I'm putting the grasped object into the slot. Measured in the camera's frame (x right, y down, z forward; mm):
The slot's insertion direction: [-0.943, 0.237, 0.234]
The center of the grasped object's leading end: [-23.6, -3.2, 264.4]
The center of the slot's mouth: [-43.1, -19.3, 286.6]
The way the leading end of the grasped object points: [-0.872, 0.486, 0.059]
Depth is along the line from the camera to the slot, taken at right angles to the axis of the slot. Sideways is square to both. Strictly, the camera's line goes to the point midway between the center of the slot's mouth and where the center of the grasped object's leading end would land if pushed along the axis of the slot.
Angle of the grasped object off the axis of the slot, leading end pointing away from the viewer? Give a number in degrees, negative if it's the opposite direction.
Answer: -11.1
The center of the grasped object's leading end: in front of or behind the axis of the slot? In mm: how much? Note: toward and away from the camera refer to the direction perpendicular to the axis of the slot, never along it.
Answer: 19.5 mm in front
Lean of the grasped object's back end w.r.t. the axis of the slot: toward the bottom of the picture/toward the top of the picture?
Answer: up
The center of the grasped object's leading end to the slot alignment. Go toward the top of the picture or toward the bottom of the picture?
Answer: up
